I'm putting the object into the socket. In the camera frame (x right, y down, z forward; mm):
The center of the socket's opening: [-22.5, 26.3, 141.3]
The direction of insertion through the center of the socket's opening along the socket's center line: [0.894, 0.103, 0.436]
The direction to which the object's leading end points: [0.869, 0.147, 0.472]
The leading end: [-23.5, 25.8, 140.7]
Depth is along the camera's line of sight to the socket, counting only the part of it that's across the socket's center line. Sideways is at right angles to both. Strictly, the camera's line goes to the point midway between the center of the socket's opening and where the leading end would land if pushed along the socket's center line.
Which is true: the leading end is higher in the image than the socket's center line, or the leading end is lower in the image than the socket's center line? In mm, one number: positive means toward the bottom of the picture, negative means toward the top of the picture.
-0.3
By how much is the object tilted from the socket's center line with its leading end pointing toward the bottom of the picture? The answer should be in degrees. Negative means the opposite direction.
2
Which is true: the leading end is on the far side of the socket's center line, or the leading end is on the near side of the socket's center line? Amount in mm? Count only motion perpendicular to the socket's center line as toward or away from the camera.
near side, 0.1 mm
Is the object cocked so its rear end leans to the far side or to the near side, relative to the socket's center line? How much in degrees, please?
near side, 3 degrees
